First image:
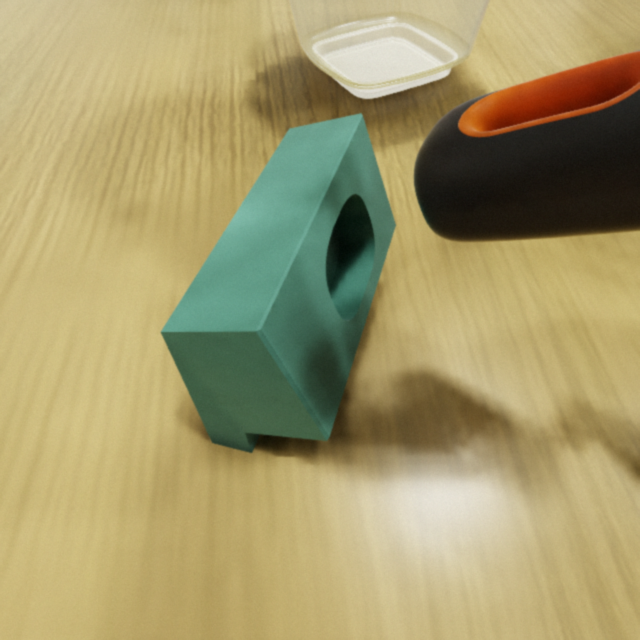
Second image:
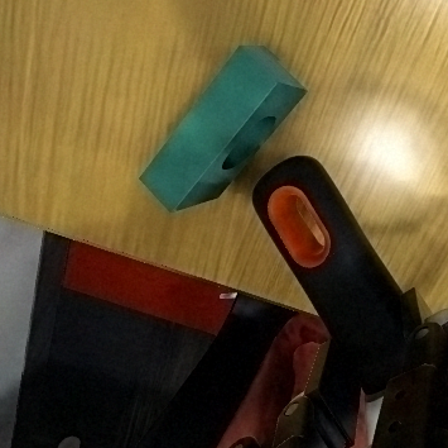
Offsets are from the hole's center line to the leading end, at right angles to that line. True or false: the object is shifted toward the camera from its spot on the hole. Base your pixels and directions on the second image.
True
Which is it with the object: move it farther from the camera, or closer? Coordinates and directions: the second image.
Move it farther from the camera, 19.6 mm.
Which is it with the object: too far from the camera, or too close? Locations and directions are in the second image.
Too close to the camera, 19.6 mm.
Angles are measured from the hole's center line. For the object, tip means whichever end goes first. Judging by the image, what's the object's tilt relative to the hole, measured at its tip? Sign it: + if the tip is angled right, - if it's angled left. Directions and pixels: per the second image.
11°
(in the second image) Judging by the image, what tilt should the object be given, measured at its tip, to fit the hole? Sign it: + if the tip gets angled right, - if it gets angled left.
-11°
